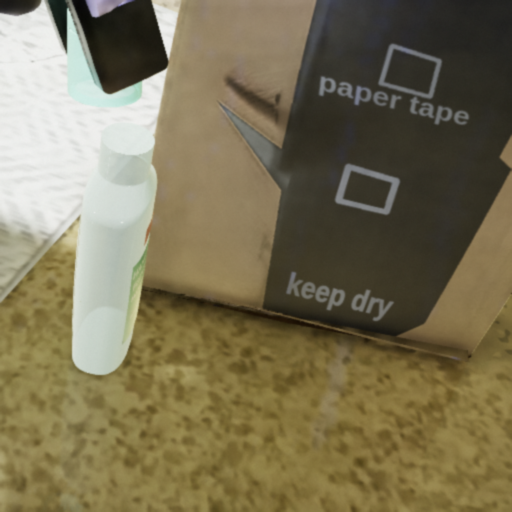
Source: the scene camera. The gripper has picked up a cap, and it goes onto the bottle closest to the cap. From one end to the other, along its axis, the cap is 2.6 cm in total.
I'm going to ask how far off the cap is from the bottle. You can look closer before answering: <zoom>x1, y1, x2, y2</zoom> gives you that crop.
<zoom>20, 30, 190, 200</zoom>
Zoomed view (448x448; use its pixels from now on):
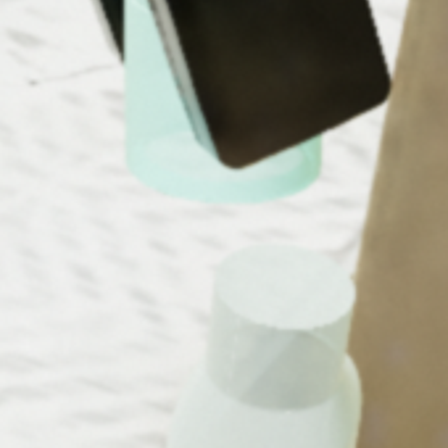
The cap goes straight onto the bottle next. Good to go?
No. Tilt the cap's tail end 4.5° right and 10.7° toward the camera, pivoting on its lower end. Move the cap 8.7 mm right and 6.5 mm away from the camera. Then push it straight on.
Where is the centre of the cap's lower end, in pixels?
[224, 165]
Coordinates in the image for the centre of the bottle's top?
[284, 285]
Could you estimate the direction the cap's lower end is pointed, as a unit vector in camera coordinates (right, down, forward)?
[-0.11, 0.84, 0.54]
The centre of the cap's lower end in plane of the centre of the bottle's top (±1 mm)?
no
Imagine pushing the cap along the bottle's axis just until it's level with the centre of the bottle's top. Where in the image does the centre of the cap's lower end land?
[209, 308]
